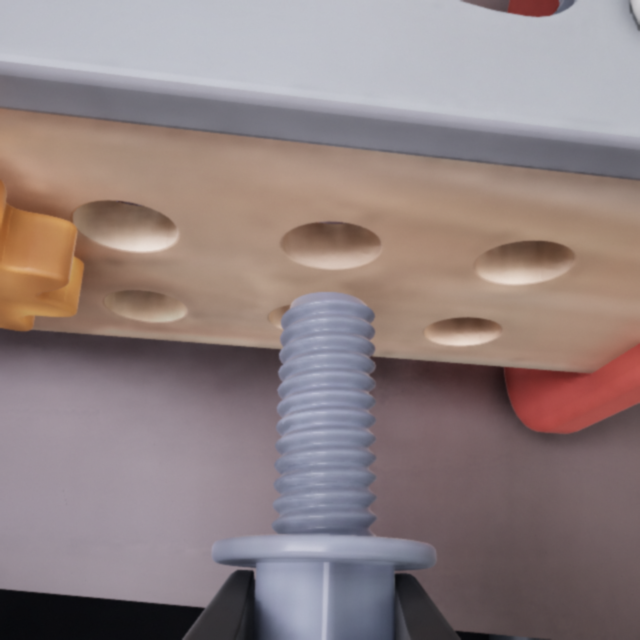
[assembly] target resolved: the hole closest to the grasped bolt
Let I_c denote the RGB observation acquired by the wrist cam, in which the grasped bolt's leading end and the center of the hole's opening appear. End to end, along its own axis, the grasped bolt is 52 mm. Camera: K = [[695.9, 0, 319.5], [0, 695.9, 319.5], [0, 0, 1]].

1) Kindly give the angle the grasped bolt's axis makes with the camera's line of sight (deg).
67°

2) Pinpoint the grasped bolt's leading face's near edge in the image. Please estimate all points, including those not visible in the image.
[331, 289]

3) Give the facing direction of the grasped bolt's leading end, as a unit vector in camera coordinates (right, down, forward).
[0.02, -0.92, 0.38]

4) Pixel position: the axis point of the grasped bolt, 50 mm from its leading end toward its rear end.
[325, 628]

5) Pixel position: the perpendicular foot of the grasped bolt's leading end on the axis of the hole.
[329, 302]

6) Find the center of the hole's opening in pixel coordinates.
[331, 246]

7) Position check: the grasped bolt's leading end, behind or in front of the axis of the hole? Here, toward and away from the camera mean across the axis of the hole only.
Behind

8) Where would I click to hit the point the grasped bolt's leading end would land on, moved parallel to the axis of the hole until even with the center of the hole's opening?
[332, 251]

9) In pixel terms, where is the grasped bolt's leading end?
[330, 306]

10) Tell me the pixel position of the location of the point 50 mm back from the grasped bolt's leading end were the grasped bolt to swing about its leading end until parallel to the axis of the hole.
[320, 628]

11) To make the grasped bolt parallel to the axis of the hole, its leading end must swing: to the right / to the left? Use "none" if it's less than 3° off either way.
none

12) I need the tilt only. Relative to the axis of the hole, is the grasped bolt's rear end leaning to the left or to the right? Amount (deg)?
Right, 1°
